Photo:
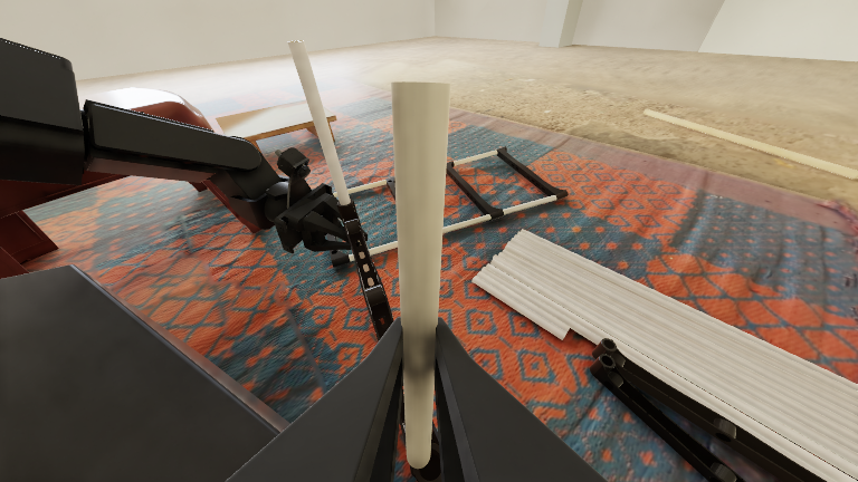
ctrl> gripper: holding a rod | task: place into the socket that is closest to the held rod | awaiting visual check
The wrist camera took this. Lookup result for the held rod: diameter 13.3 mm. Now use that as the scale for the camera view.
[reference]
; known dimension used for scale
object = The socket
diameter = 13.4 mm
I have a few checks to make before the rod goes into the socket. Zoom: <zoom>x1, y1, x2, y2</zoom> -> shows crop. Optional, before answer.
<zoom>360, 362, 480, 482</zoom>
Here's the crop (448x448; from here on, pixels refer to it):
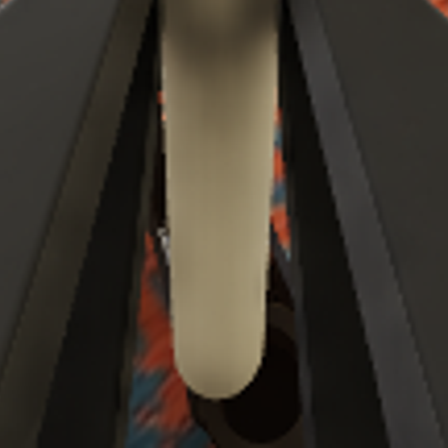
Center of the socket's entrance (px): (261, 382)
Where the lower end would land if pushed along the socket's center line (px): (219, 346)
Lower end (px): (218, 343)
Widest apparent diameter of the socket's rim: 119 px
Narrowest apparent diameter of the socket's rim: 91 px
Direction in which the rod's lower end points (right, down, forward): [-0.02, 0.87, 0.49]
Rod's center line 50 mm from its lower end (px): (219, 153)
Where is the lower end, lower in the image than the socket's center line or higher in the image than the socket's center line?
Higher
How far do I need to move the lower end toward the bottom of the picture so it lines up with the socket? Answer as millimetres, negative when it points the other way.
4.1
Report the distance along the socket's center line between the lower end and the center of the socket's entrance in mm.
Hard to tell from nearly end-on: probably 0 to 6 mm. A look from the side would settle it.
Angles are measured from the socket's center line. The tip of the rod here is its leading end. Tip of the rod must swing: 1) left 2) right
2
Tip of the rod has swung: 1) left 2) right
1
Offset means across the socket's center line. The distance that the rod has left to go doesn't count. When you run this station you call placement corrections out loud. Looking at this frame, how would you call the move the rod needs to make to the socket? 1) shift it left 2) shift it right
2
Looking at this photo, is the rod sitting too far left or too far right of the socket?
It's sitting too far left.
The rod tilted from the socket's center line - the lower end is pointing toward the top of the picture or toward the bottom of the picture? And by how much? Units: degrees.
Down, 13 deg
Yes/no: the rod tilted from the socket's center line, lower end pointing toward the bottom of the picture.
Yes
